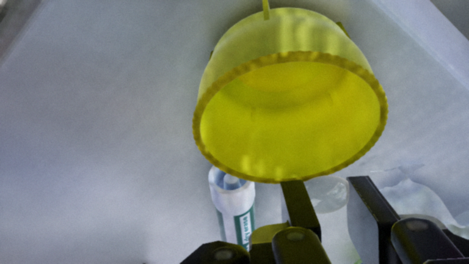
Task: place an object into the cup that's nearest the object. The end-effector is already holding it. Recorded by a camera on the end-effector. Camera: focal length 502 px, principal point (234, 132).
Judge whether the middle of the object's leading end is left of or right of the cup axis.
Right
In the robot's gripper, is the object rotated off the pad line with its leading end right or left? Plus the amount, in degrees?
0°
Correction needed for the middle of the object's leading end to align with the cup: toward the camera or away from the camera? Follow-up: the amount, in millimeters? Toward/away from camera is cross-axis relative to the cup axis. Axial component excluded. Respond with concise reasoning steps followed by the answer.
Leading end at (322, 187), cup at (289, 129)
Gap along the axis ≈ 3.1 mm
Pushed straight in, it lands at (321, 180)
Its miss has a component of 54.4 px away from the camera
Scale that way ≈ 1.85 px/mm
Offset = 54.4 / 1.85 = 29.4 mm
So: Toward, 29.4 mm
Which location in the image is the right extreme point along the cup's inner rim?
(380, 114)
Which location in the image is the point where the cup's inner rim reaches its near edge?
(277, 64)
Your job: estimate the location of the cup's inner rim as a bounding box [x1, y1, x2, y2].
[200, 62, 380, 180]
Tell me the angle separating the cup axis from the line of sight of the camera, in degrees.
50°
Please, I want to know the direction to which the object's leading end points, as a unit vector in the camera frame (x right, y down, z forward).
[-0.06, -0.80, 0.60]
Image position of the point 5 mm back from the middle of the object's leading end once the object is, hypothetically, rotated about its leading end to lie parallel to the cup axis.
(324, 200)
